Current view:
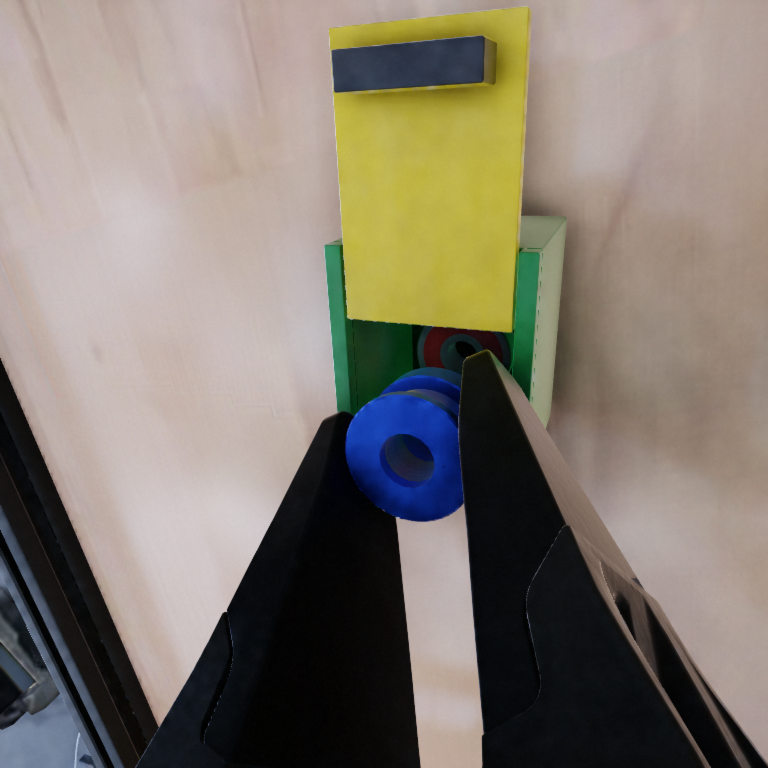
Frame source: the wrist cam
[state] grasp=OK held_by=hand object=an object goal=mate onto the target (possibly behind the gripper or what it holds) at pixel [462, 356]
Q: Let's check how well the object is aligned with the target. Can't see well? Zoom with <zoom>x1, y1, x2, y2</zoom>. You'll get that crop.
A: <zoom>330, 240, 630, 540</zoom>
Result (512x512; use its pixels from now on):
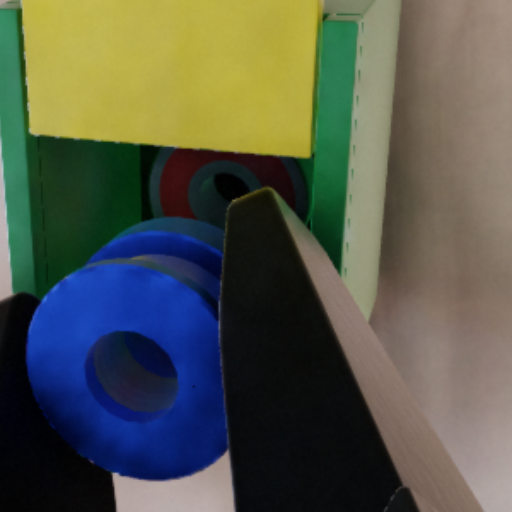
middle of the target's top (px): (225, 197)
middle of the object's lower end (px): (183, 315)
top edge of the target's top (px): (230, 117)
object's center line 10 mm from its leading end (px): (147, 358)
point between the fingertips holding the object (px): (154, 267)
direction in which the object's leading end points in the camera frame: [0.39, -0.31, 0.87]
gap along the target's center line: 23 mm
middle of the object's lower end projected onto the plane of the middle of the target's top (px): (241, 227)
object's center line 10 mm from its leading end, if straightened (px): (149, 366)

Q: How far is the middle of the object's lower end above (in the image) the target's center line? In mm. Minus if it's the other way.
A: -3

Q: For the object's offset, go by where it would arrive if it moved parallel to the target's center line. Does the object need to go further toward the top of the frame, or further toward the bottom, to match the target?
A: Further toward the top

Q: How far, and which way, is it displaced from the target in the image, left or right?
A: 2 mm right

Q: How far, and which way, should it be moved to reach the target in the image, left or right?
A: 2 mm left

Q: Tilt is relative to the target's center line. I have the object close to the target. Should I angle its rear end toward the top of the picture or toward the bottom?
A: Bottom
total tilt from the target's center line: 5°
